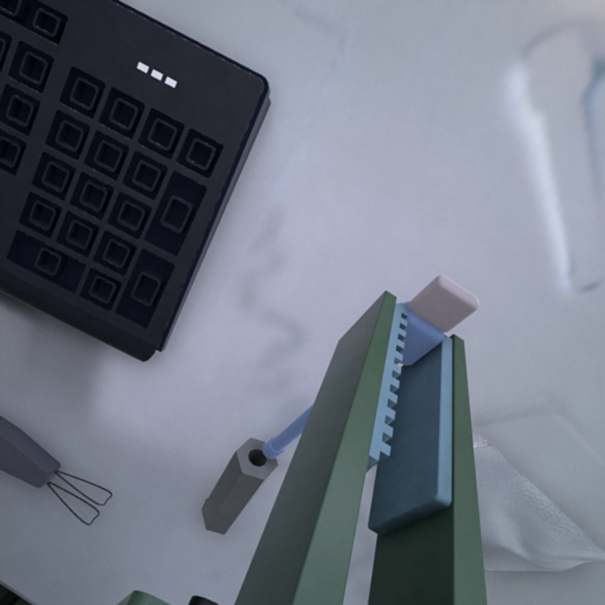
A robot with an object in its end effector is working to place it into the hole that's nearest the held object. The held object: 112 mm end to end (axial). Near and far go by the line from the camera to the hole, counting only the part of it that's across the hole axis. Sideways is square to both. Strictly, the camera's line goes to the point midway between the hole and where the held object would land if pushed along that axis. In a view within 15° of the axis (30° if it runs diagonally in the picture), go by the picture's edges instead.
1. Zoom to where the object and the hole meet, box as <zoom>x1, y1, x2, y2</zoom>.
<zoom>210, 380, 310, 480</zoom>
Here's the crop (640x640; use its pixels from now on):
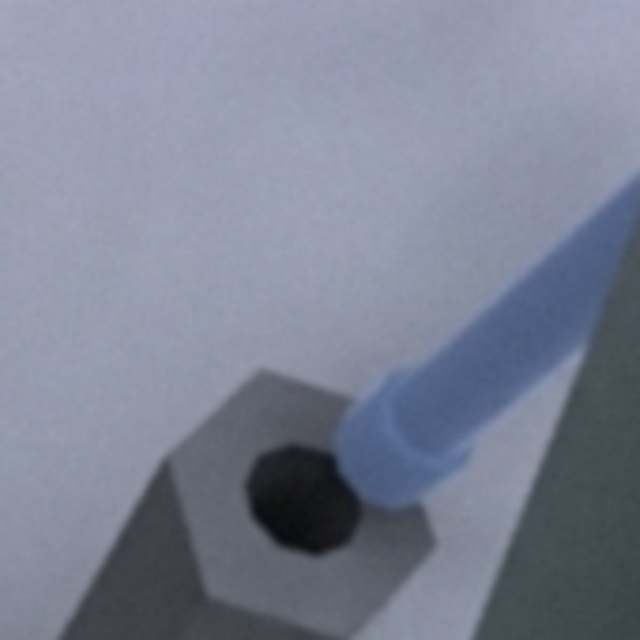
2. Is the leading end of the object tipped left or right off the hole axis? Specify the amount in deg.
left, 7 degrees
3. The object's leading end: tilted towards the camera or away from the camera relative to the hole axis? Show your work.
If it were straight, the object would be seen about 34° from end-on
It's seen about 29° from end-on
Its tail end leans 34 - 29 = 5° towards the camera, so its leading end points away from the camera
Answer: away
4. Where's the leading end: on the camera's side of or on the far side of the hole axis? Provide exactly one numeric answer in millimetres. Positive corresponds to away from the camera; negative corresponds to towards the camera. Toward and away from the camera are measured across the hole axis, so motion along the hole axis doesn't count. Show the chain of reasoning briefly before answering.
Leading end at (381, 458), hole at (303, 499)
Gap along the axis ≈ 3.9 mm
Pushed straight in, it lands at (362, 486)
Its miss has a component of 45.5 px away from the camera
Scale that way ≈ 13.62 px/mm
Offset = 45.5 / 13.62 = 3.3 mm
Answer: 3.3
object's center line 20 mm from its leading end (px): (508, 349)
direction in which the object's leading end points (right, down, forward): [-0.44, 0.57, 0.69]
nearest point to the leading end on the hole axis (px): (322, 470)
